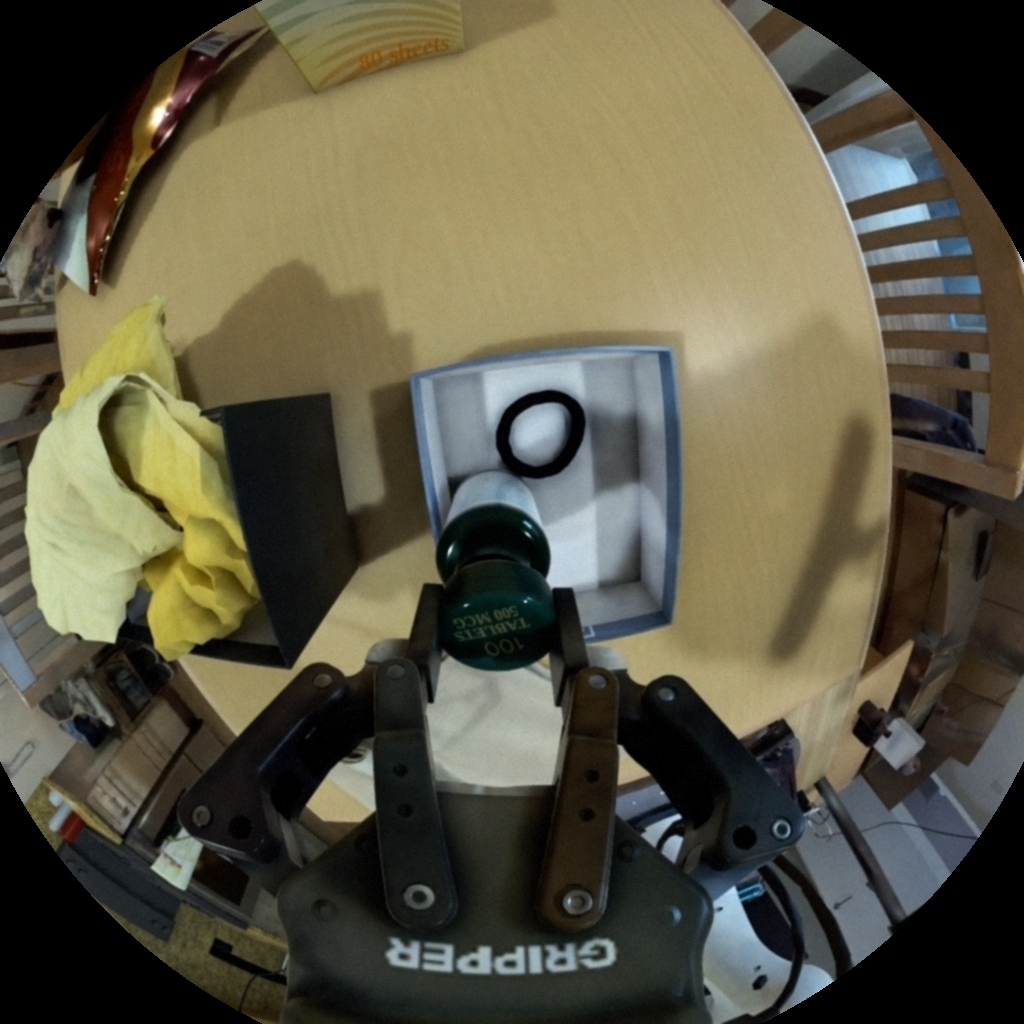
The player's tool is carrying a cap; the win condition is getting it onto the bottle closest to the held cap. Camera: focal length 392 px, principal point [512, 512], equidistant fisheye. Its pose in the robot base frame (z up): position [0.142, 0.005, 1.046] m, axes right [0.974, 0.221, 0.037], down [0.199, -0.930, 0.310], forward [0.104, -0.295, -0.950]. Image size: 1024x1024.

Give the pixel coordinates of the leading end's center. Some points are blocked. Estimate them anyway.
[497, 601]

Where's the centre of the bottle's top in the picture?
[492, 591]

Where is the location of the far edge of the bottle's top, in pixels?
[492, 625]

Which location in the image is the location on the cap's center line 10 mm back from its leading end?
[497, 622]

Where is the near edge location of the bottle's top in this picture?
[492, 553]

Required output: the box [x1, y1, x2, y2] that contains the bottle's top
[451, 553, 534, 624]

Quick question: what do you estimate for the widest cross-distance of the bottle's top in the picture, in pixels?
83 px

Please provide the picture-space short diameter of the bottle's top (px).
71 px

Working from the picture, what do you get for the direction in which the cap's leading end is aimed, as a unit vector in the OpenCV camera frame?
[-0.03, -0.53, 0.85]

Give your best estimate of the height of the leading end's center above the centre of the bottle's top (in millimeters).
8 mm

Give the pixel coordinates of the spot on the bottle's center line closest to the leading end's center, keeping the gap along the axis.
[492, 602]

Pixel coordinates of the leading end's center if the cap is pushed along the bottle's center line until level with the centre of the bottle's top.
[497, 590]

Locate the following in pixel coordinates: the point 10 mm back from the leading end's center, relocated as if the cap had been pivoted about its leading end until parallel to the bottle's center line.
[497, 616]

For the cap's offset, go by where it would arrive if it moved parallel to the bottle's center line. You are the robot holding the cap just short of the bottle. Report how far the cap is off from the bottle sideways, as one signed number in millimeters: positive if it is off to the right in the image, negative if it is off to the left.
+2 mm

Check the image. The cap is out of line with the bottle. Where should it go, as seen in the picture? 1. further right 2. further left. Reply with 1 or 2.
2

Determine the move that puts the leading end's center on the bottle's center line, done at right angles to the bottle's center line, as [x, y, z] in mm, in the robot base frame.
[-1.6, -0.7, 0.0]

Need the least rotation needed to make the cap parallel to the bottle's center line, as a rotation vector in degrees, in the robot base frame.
[-14, -3, 0]

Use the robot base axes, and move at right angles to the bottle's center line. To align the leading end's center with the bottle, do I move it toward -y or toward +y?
-y

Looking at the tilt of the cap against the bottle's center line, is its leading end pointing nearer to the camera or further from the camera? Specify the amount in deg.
nearer, 13.9°

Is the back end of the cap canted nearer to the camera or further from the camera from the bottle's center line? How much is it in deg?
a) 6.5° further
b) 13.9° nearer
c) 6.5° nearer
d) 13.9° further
d

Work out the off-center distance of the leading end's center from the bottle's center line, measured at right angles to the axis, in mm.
2 mm
